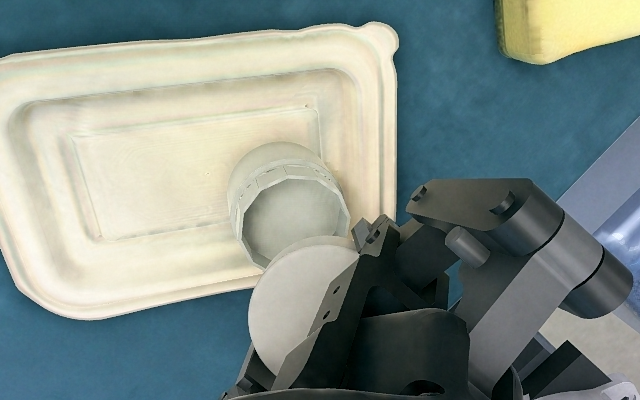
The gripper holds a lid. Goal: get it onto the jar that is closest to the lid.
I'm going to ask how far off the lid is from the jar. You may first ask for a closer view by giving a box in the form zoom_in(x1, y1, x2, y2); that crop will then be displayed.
zoom_in(190, 90, 480, 380)
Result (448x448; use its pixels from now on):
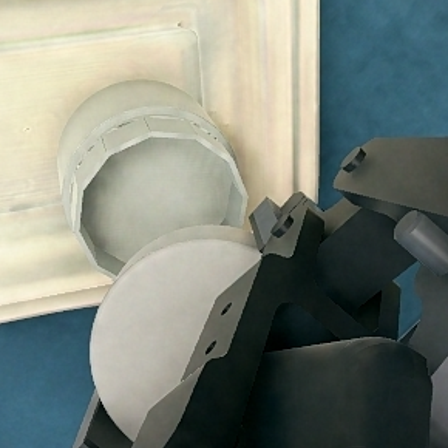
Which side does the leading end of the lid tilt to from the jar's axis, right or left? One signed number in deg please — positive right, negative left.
+10
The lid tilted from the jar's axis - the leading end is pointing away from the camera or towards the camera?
Away
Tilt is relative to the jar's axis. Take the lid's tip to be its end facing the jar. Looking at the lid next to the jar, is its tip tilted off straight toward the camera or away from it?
Its tip is tilted off away from the camera.
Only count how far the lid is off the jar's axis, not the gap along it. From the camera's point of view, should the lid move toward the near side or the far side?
Toward the near side.
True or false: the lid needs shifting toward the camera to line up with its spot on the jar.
True
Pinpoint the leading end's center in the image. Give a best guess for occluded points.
(212, 332)
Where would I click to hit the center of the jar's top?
(162, 214)
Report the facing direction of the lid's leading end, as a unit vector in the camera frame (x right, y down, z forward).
[0.06, -0.13, 0.99]
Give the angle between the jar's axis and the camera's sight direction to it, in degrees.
28 degrees
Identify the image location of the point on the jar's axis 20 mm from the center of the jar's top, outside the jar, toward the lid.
(177, 250)
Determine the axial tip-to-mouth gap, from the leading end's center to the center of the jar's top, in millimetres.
29 mm
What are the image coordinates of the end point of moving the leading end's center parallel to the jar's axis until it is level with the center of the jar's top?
(187, 271)
